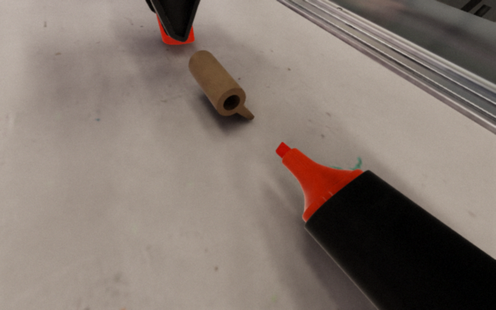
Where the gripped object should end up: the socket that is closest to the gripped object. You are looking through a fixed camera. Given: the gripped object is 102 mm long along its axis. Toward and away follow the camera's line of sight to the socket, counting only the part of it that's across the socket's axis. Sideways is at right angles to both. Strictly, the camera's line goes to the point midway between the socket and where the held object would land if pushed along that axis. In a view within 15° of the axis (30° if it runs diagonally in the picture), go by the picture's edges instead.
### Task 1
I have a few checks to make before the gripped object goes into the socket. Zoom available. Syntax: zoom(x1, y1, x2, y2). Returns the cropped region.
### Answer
zoom(180, 50, 350, 220)
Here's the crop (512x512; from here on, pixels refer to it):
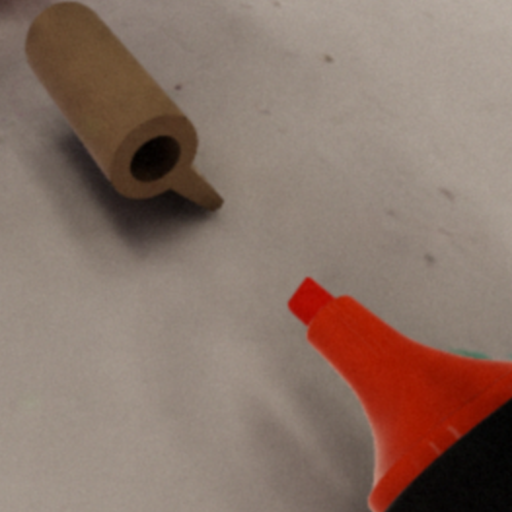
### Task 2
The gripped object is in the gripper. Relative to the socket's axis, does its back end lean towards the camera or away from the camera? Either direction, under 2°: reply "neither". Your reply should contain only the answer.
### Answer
towards
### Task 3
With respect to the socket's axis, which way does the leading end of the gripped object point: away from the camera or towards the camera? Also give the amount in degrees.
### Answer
11° away
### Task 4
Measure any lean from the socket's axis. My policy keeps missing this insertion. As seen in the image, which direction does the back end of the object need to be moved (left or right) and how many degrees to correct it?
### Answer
Left, 8 degrees
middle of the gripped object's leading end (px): [294, 288]
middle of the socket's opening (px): [155, 159]
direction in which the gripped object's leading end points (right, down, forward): [-0.54, -0.60, 0.58]
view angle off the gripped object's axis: 60°
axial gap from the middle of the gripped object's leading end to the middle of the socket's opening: 32.5 mm
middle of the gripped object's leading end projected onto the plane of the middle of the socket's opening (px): [174, 143]
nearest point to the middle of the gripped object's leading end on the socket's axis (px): [271, 307]
